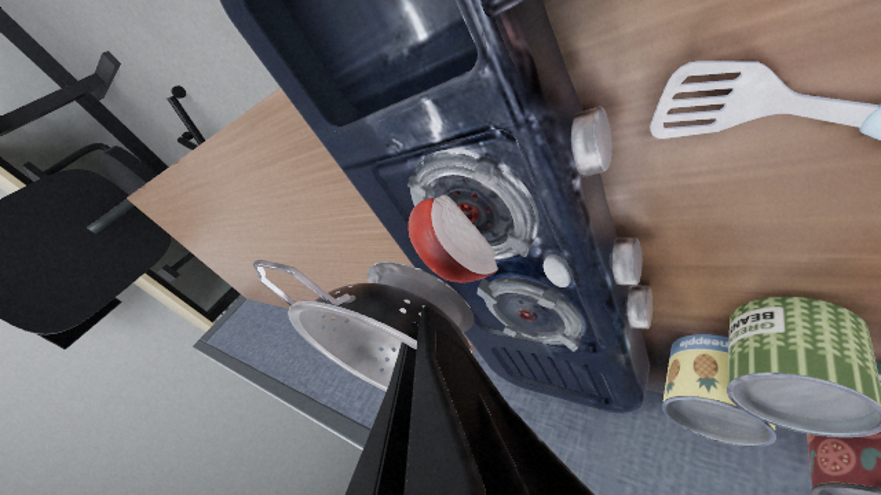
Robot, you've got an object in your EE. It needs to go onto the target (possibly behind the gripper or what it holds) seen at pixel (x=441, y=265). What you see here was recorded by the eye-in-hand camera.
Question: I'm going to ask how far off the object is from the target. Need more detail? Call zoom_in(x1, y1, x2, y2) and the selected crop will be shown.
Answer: zoom_in(320, 230, 500, 410)
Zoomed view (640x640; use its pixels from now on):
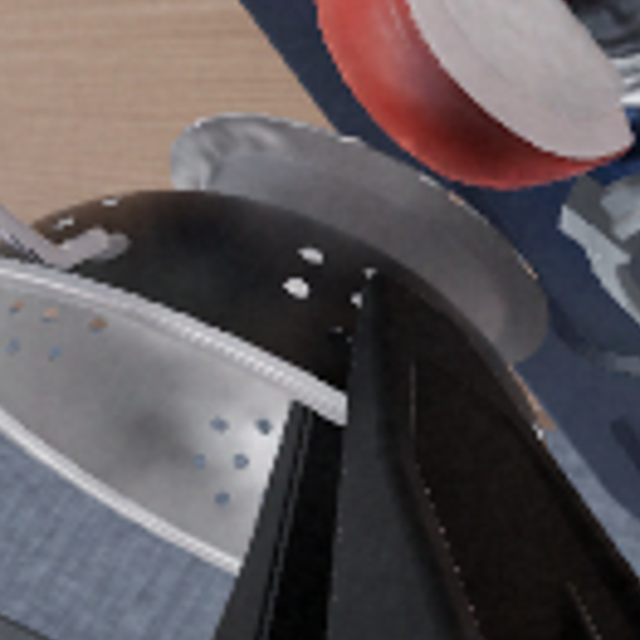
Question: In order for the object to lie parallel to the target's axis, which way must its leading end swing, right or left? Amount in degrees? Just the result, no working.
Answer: right, 4°
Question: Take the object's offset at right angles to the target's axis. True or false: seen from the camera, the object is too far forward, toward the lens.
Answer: True
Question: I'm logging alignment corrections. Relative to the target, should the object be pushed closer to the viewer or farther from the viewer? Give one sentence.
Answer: It should be pushed farther from the viewer.
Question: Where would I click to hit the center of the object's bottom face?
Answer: (355, 246)
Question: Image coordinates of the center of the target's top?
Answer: (432, 126)
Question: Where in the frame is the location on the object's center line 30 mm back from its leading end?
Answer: (259, 431)
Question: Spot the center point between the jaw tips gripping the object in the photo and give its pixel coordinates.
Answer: (391, 321)
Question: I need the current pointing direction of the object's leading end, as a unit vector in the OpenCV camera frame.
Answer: [0.39, -0.74, 0.55]
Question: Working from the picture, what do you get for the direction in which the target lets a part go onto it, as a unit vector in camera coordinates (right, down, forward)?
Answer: [0.46, -0.71, 0.53]
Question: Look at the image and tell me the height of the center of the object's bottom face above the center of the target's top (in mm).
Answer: 25.4 mm
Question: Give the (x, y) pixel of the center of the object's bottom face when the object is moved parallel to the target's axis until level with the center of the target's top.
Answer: (435, 118)
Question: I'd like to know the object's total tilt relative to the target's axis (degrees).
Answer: 4°
